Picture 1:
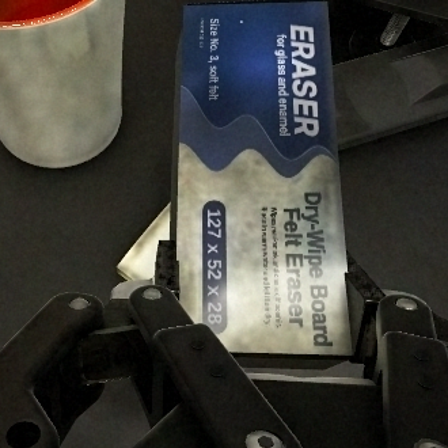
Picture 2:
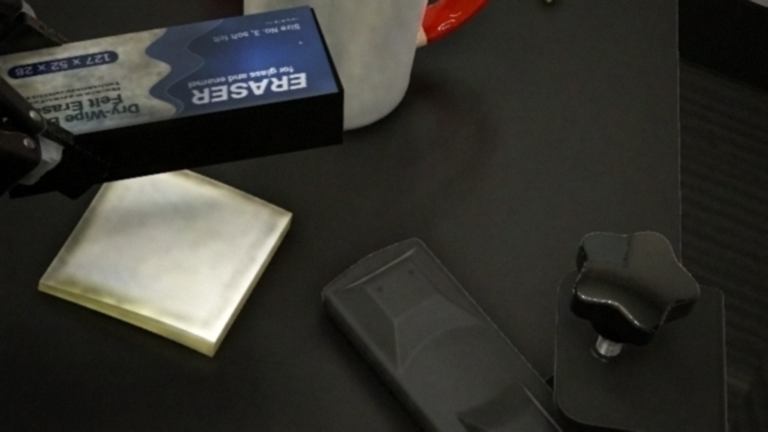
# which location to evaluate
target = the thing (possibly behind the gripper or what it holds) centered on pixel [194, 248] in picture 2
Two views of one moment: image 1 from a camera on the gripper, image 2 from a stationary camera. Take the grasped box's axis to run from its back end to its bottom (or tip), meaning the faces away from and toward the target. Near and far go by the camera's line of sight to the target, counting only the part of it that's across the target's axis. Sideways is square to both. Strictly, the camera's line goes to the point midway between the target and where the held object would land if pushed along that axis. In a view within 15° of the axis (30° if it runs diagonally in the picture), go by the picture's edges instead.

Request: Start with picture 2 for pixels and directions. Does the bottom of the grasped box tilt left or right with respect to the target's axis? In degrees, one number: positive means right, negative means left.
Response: +6
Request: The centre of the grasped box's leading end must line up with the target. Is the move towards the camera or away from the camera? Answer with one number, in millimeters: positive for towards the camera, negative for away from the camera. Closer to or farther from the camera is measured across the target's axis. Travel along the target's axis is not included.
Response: +5
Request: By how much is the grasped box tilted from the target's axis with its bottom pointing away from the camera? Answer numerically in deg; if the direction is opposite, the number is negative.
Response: -3
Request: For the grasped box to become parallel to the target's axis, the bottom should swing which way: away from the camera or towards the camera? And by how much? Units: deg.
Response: 3 degrees away
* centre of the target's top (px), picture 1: [233, 235]
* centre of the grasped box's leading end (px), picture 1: [242, 194]
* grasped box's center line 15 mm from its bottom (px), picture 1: [246, 177]
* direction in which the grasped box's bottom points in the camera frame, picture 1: [0.07, 0.30, 0.95]
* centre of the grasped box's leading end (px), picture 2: [166, 124]
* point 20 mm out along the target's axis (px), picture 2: [196, 216]
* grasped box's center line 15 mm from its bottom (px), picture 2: [163, 96]
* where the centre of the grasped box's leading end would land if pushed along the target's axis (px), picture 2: [160, 236]
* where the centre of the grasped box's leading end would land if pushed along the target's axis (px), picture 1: [218, 257]
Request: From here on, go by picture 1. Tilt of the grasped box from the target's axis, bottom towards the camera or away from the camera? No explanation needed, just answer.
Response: away
